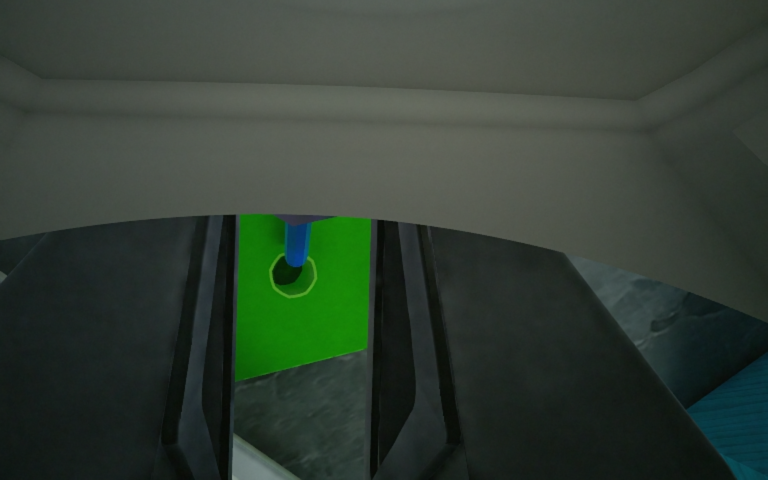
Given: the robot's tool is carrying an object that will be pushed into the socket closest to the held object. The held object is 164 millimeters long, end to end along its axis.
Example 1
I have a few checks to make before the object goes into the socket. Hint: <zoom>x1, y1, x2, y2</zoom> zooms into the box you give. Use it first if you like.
<zoom>220, 210, 340, 330</zoom>
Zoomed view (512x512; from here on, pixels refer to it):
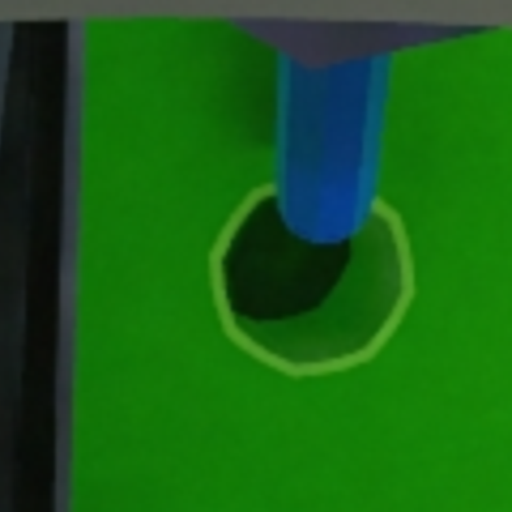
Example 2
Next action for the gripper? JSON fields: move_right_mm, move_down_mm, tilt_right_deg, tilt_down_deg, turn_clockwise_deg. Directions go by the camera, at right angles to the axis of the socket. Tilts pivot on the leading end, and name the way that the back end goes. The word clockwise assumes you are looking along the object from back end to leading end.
{"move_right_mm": -0.1, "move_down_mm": 3.8, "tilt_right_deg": 5, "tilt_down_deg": 22, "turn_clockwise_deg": 0}
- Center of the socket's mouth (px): (313, 274)
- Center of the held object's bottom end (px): (323, 209)
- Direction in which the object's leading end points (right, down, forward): [-0.13, 0.33, 0.94]
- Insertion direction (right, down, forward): [-0.23, -0.05, 0.97]
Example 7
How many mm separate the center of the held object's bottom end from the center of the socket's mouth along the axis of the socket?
Hard to tell from nearly end-on: roughly 0 to 14 mm. A side view would help.
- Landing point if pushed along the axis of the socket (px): (314, 204)
